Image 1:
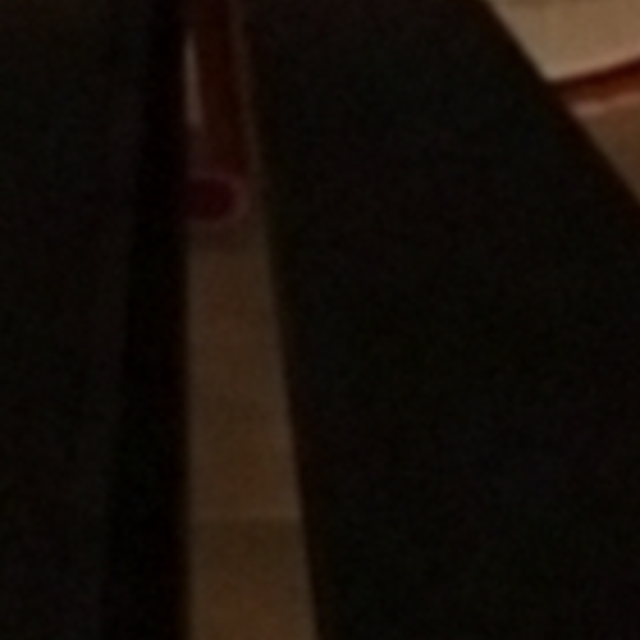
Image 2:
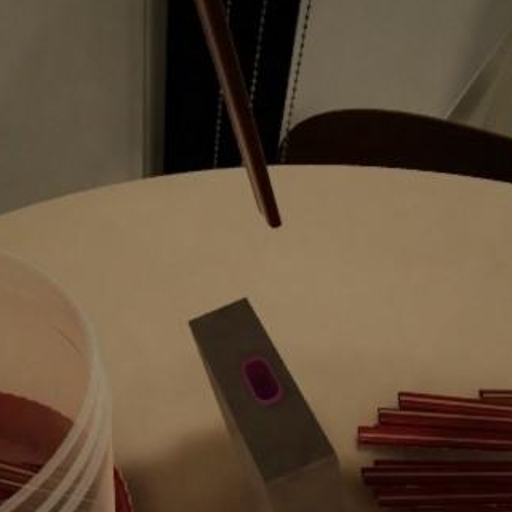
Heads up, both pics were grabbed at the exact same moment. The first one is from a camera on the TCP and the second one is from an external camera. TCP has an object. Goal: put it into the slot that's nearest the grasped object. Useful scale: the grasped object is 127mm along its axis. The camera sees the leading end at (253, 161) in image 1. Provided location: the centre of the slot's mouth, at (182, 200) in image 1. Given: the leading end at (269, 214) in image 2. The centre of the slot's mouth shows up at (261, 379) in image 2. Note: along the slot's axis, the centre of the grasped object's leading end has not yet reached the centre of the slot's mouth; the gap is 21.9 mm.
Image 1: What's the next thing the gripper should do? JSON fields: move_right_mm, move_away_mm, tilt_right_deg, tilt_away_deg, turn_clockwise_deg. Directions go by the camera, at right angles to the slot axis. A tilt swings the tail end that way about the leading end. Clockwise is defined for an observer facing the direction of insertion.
{"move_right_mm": -5.5, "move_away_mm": 9.4, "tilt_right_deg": -2, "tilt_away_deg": -4, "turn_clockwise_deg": 0}
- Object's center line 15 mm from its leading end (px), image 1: (237, 37)
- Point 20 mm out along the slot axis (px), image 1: (152, 70)
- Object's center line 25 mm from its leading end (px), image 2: (213, 20)
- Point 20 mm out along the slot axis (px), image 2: (235, 282)
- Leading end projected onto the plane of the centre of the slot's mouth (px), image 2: (290, 327)
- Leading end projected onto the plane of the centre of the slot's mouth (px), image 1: (280, 299)
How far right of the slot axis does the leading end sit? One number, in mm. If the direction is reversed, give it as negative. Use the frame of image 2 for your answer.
6
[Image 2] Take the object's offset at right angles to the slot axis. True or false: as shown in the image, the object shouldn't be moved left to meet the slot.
False
